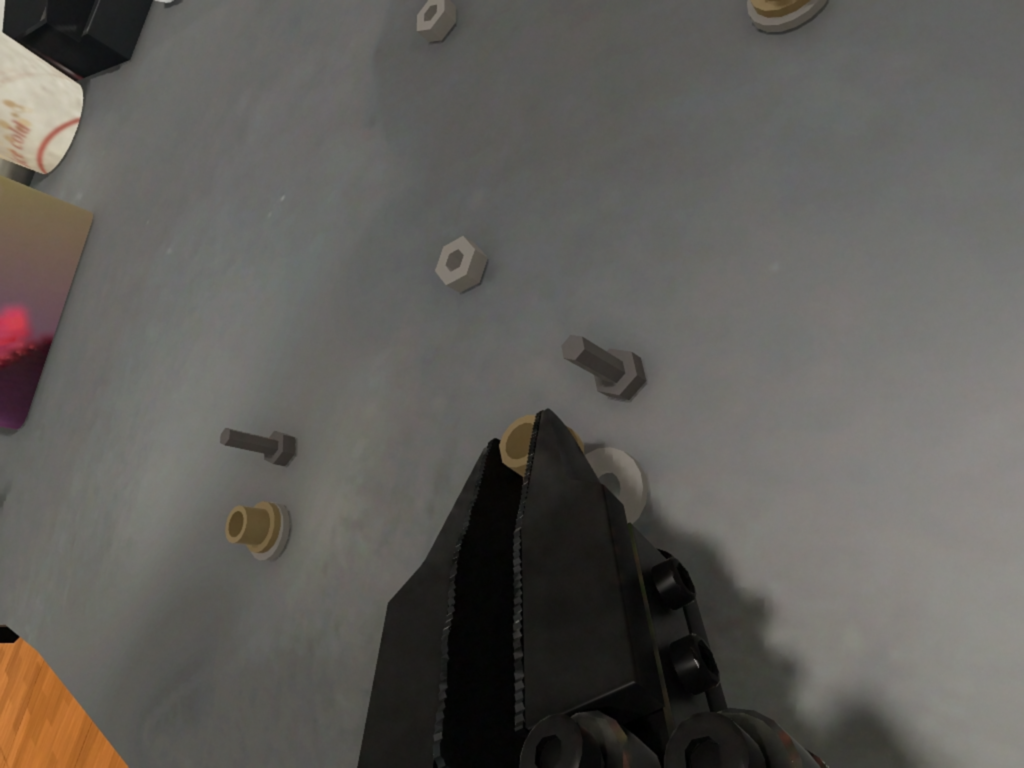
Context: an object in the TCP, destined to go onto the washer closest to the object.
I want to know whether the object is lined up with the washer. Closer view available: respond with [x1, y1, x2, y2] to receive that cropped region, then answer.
[490, 370, 710, 590]
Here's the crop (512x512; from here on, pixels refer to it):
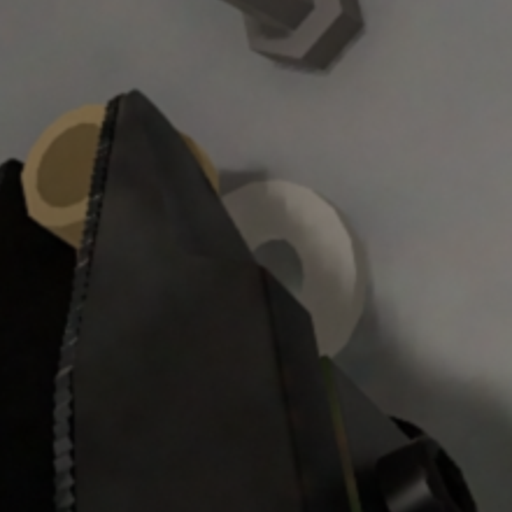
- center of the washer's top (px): [264, 278]
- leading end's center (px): [143, 216]
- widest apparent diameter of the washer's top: 199 px
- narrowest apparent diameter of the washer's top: 171 px
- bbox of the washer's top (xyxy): [181, 179, 353, 378]
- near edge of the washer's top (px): [352, 305]
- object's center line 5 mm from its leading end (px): [105, 188]
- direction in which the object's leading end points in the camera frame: [0.61, 0.49, 0.62]
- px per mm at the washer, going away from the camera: 10.9
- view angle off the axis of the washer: 30.4°
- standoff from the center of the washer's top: 11.0 mm
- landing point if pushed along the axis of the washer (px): [217, 239]
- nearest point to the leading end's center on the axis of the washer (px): [192, 256]
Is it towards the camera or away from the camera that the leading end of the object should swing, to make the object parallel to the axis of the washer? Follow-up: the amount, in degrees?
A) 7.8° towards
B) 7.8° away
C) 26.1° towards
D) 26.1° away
B
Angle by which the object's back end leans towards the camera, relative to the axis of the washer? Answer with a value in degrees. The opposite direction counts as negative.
-7.8
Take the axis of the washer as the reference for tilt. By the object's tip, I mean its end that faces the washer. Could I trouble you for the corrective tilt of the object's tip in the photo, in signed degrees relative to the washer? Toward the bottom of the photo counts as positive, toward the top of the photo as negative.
-13.1°
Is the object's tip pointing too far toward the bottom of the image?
Yes
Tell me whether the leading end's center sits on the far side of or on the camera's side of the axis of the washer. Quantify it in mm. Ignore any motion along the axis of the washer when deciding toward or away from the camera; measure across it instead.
5.3 mm to the far side
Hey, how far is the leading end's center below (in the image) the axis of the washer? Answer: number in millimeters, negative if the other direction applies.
-1.9
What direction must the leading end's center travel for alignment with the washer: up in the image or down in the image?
down
